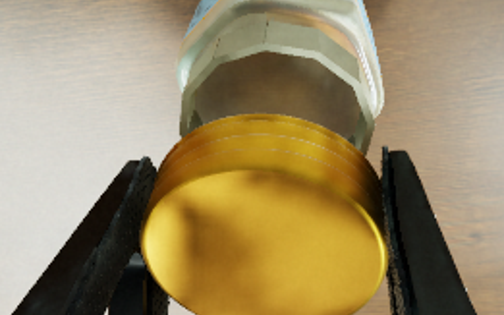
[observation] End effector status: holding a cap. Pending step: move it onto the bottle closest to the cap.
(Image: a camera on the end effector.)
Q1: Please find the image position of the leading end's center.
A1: (268, 205)
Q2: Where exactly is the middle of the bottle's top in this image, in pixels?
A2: (275, 129)
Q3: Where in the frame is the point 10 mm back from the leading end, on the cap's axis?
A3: (262, 252)
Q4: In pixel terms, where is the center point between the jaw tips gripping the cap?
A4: (269, 174)
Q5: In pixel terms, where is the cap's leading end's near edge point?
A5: (277, 112)
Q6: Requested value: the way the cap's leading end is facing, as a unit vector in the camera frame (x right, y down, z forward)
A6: [0.08, -0.46, 0.88]
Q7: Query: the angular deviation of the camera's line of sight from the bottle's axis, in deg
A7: 39
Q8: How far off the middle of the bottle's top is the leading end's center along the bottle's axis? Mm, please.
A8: 7 mm
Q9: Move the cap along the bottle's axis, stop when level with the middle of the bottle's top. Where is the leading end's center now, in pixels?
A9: (271, 178)
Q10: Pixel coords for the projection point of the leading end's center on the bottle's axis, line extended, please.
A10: (273, 155)
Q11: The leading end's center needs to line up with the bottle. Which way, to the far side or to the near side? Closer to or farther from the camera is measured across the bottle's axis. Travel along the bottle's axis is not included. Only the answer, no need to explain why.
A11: Near side
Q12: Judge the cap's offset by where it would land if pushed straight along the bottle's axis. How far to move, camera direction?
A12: 12 mm toward the camera.
